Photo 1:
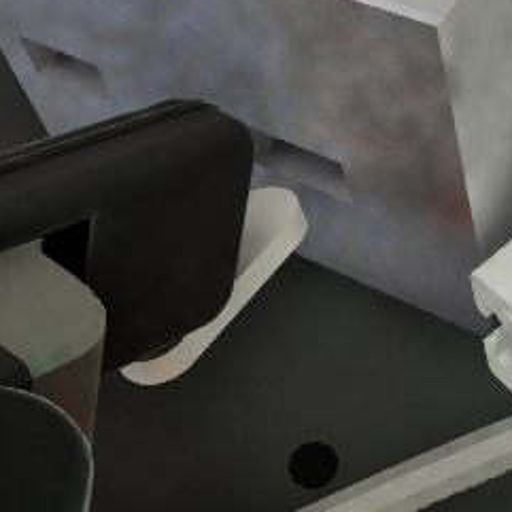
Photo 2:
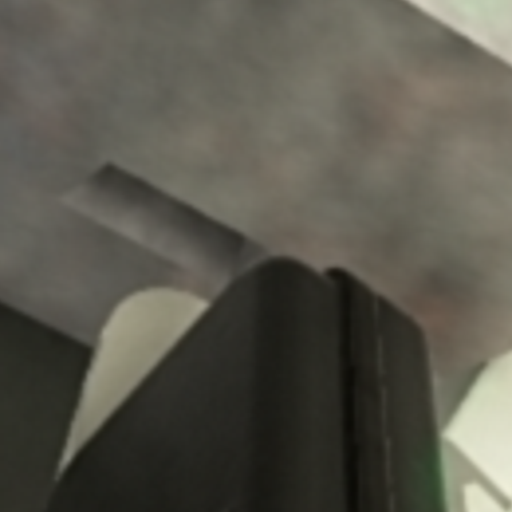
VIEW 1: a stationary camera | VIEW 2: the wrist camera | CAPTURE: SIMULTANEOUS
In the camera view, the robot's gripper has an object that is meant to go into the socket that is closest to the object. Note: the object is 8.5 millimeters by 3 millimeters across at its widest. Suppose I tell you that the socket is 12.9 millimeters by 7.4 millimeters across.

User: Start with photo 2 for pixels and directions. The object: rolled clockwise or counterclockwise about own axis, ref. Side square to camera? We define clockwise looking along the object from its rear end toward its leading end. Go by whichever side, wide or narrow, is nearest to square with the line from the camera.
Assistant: clockwise

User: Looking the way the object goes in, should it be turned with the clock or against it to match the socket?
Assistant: With it

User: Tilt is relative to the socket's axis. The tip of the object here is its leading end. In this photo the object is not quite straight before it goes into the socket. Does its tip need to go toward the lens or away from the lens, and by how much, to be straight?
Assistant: Toward the lens, 9°
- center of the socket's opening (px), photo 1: (297, 163)
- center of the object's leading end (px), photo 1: (286, 199)
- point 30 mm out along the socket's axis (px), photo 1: (130, 389)
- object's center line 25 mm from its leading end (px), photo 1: (131, 367)
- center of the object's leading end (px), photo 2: (182, 306)
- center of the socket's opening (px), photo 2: (171, 229)
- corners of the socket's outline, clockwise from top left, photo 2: (57, 200), (109, 162), (287, 259), (228, 290)
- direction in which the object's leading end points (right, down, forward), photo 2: [0.19, -0.78, 0.60]
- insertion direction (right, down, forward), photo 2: [0.26, -0.84, 0.47]
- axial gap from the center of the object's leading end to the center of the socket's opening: 4.7 mm
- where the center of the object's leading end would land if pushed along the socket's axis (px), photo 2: (204, 240)
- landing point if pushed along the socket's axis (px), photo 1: (311, 165)
